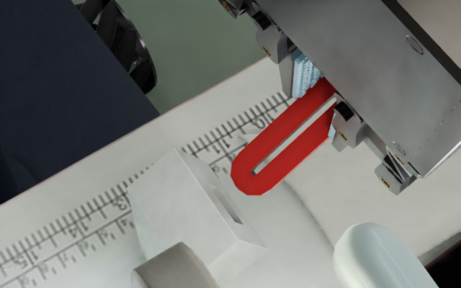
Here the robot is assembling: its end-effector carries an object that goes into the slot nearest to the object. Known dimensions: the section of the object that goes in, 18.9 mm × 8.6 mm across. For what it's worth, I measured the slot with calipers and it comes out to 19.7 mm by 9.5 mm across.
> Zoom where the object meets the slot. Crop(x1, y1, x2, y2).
crop(140, 50, 370, 280)
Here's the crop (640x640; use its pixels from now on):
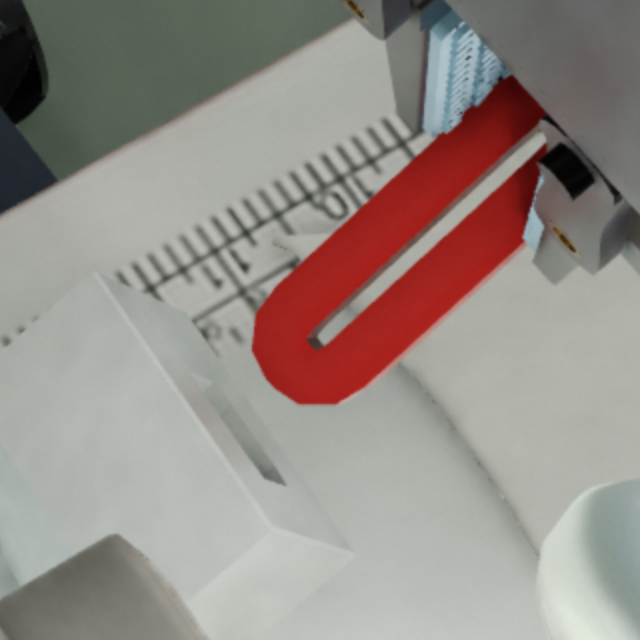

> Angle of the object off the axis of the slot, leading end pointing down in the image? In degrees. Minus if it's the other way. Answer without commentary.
+2

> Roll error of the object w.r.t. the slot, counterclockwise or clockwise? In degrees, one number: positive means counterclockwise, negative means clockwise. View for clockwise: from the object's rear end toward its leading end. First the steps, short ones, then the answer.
Across its leading end, its midline runs from [250, 352] to [300, 410]
Matched to the slot, that would run from [254, 353] to [297, 409]
So it's rolled about 17° counterclockwise
So: +17

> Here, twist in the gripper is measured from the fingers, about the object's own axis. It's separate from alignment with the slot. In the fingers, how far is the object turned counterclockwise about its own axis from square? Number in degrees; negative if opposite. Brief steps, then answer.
Across its leading end, its midline runs from [250, 352] to [300, 410]
Square in the fingers, that would run from [250, 352] to [300, 410]
So it's rolled about 0°
So: 0
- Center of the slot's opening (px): [238, 429]
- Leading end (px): [275, 381]
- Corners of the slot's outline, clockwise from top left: [187, 370], [215, 382], [289, 487], [262, 478]
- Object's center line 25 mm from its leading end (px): [404, 263]
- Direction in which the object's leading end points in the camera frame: [-0.72, 0.67, 0.18]
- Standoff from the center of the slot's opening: 7.7 mm
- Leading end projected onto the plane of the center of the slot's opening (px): [235, 415]
